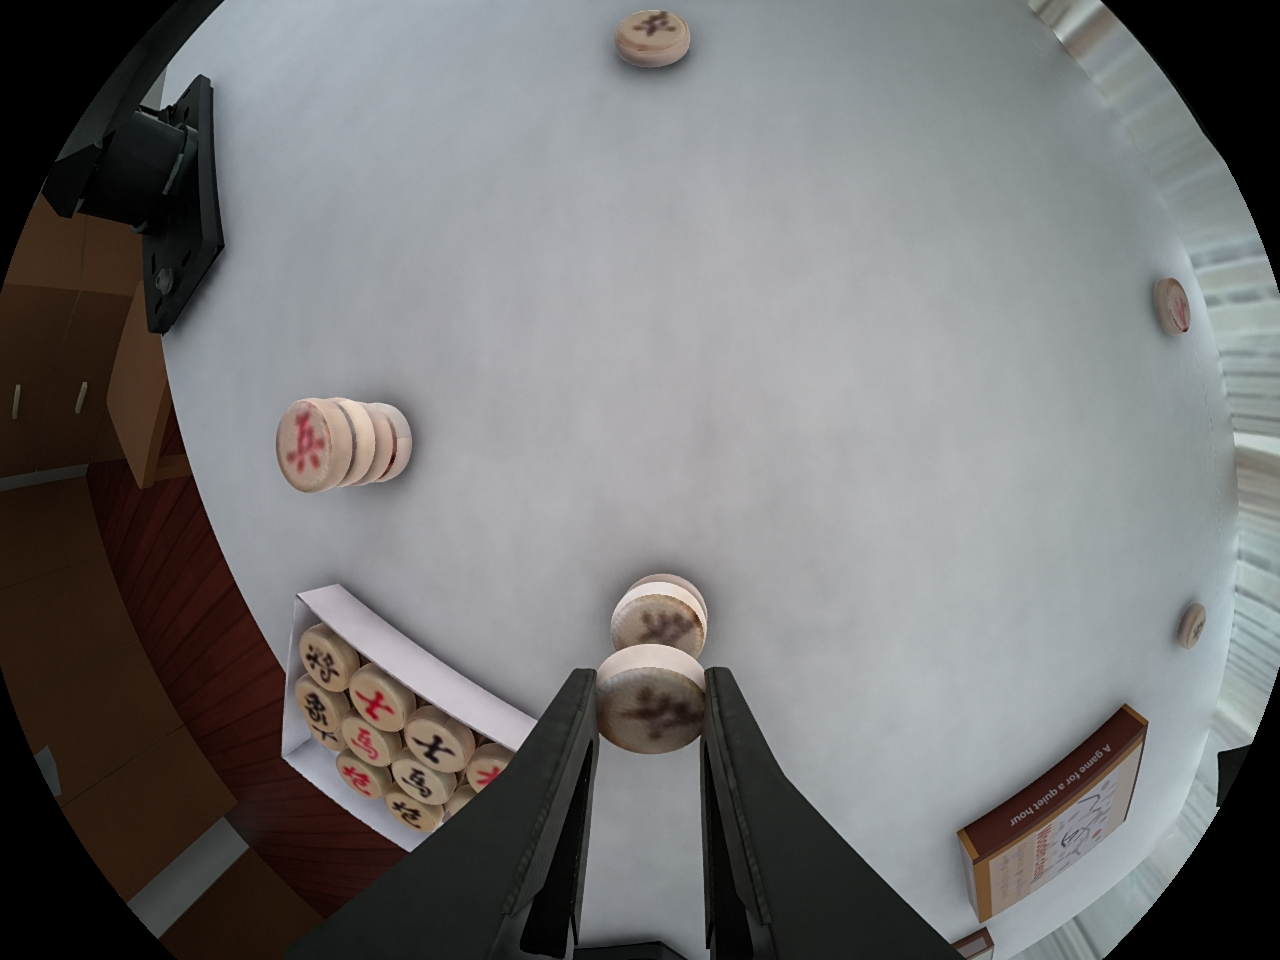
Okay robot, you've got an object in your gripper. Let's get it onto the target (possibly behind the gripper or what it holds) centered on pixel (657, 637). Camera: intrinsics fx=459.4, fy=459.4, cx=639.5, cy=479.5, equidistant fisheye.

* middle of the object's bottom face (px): (651, 688)
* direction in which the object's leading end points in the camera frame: [0.05, -0.20, 0.98]
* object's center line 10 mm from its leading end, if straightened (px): (647, 713)
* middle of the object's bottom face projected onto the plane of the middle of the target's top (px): (658, 642)
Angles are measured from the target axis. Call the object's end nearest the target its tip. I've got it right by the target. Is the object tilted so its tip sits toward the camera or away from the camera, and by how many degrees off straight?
Tip toward the camera, 3°
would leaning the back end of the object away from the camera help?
no
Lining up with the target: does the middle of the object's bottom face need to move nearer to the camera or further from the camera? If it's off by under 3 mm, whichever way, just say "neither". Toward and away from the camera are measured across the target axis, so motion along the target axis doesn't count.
neither
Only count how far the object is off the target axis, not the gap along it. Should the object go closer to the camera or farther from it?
Closer
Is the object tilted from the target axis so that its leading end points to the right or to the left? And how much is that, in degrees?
left, 4 deg
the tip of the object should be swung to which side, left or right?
right
